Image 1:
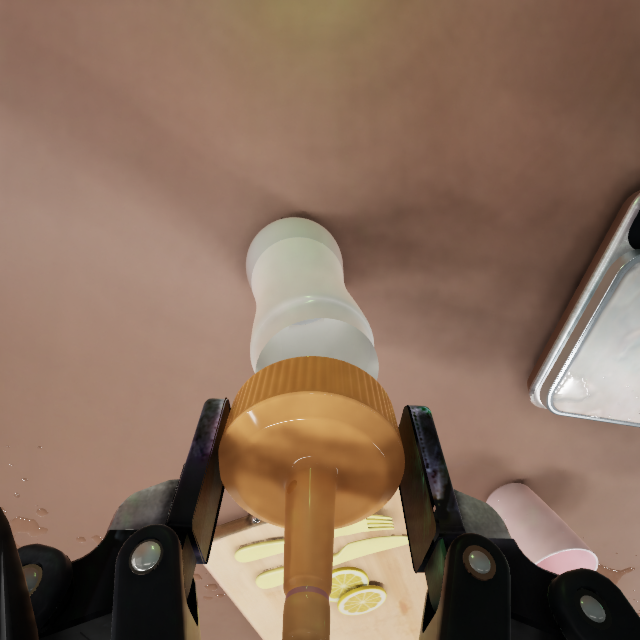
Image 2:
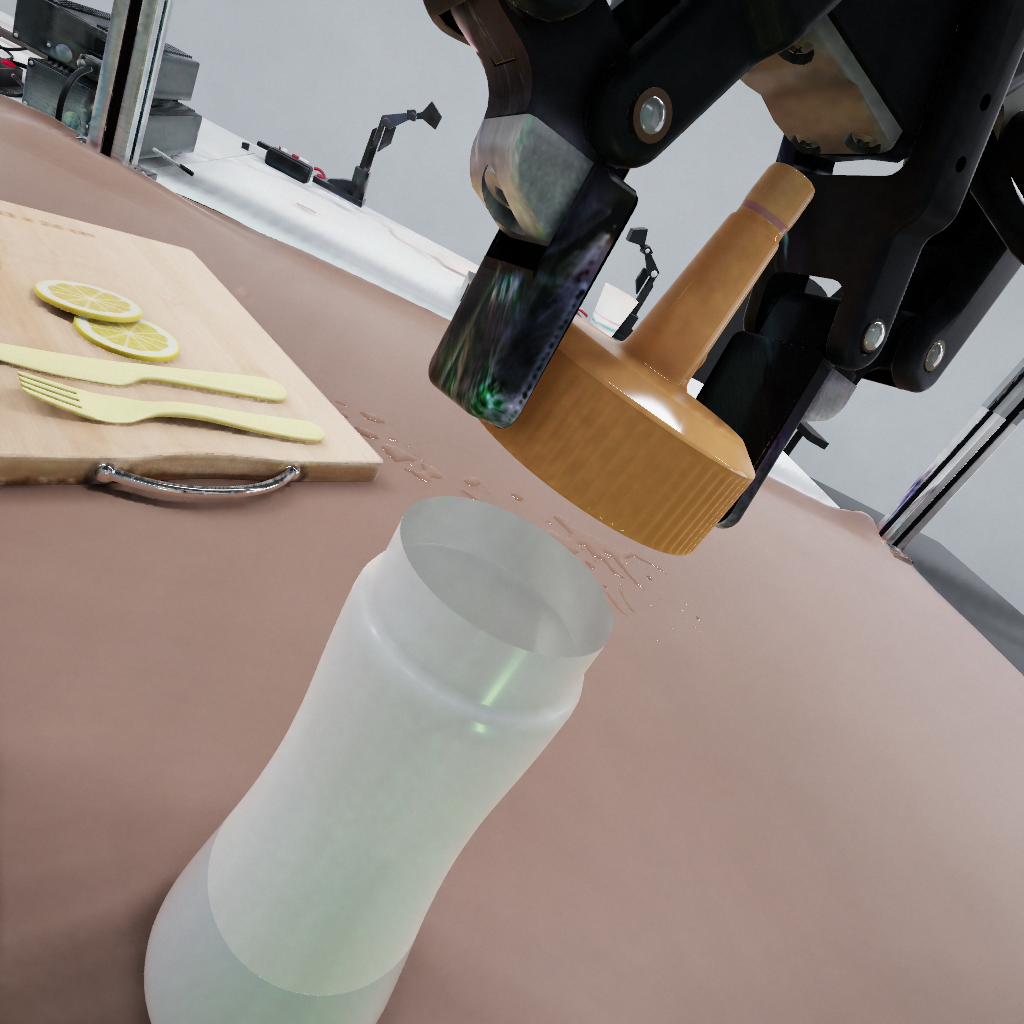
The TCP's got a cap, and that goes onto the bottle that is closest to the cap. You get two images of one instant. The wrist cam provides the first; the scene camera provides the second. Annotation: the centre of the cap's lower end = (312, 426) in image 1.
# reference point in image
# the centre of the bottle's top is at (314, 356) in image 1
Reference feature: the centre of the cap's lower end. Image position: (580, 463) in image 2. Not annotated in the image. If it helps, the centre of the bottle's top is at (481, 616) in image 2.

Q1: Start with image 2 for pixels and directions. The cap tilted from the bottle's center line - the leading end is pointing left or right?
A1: left
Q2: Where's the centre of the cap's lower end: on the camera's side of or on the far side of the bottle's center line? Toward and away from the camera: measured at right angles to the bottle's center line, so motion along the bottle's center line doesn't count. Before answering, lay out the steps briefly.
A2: Image 2: leading end at (580, 463), bottle at (481, 616)
Image 1: leading end at (312, 426), bottle at (314, 356)
Let g be the gap along the axis, d the offset away from image 2's camera, and s the offset to the right in image 2
s ≈ 0.8 mm
In image 2 it looks 34.7 mm out along the axis: 0.83 g + 0.56 d = 34.7
In image 1 it looks -5.4 mm across the axis (right is positive): -0.8 d - 0.6 s = -5.4
Solving: g = 37.7 mm, d = 6.1 mm
=> far side
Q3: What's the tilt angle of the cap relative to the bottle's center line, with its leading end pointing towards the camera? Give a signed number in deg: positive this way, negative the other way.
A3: 5
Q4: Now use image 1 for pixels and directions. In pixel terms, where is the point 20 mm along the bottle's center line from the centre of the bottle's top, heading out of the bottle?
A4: (320, 384)
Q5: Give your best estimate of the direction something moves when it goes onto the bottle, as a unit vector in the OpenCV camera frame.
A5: [-0.12, -0.41, 0.90]
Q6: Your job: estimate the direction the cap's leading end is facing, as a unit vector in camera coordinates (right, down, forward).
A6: [0.00, -0.42, 0.91]
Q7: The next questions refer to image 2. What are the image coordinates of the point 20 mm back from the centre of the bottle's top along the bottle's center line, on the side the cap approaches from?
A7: (526, 543)
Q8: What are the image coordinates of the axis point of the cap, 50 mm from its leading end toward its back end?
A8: (756, 227)
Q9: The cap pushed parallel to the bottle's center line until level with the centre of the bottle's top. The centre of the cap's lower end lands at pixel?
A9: (492, 605)
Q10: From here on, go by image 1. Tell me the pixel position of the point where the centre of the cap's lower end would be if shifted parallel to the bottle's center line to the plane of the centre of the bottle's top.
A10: (302, 365)
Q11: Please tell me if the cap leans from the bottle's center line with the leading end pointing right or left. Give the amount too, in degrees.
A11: right, 7°
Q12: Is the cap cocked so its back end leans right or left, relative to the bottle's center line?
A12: left
